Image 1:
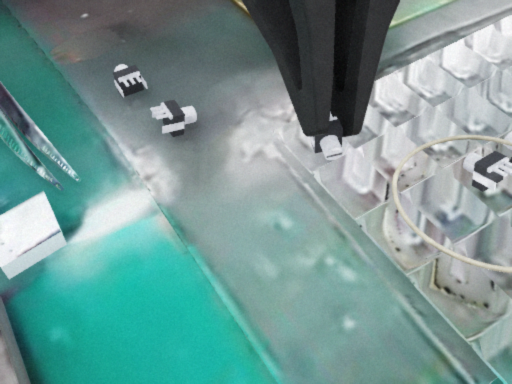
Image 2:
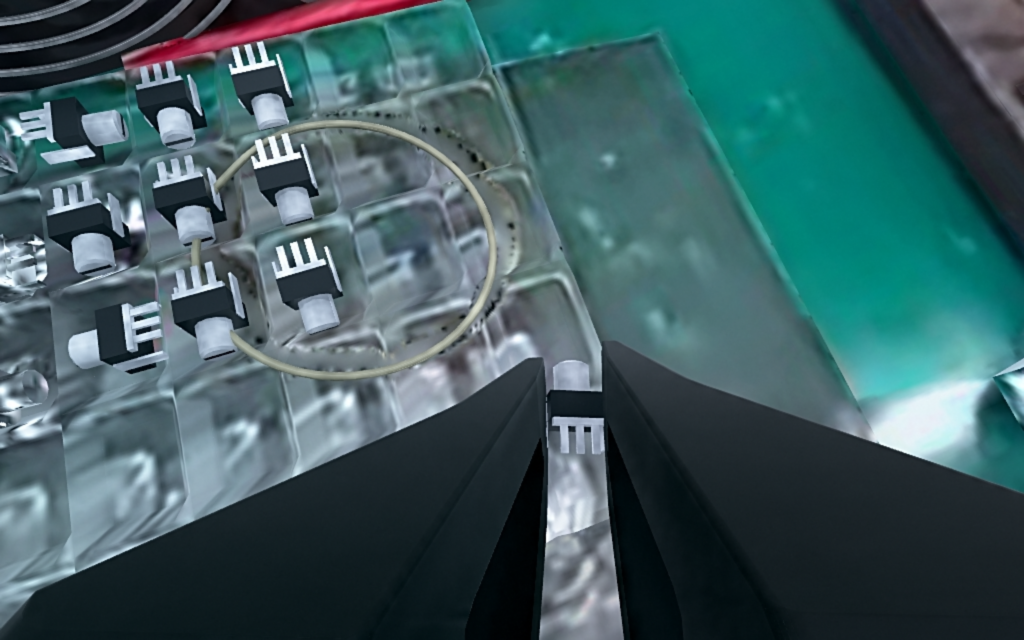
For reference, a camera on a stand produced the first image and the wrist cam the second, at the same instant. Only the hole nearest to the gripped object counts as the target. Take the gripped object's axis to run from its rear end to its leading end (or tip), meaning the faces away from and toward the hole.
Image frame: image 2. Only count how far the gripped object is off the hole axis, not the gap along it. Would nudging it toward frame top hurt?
Yes

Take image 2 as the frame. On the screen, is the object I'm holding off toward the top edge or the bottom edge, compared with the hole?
top

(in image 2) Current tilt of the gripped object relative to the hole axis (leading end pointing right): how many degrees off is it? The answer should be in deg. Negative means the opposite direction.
-5

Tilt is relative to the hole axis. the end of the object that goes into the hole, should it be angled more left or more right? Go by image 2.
right

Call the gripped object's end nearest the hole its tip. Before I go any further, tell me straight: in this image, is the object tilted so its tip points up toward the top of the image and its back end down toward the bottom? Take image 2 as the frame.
No
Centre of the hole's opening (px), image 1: (313,140)
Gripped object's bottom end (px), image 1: (326,145)
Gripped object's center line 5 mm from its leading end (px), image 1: (326,136)
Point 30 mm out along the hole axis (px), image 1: (318,71)
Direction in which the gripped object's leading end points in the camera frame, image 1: [0.08, 0.57, 0.82]
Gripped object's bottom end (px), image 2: (567,419)
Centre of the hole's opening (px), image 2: (583,448)
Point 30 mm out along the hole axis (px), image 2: (620,417)
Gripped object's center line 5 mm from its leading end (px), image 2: (573,411)
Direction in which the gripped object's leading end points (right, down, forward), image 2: [-0.13, 0.41, 0.90]
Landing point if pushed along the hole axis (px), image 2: (565,420)
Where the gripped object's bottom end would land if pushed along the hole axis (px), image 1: (326,148)

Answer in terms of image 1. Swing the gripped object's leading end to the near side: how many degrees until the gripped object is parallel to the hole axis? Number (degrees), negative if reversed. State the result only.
6

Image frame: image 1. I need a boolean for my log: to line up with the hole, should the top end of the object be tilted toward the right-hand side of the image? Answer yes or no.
yes

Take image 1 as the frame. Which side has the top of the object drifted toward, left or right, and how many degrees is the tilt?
Left, 3°
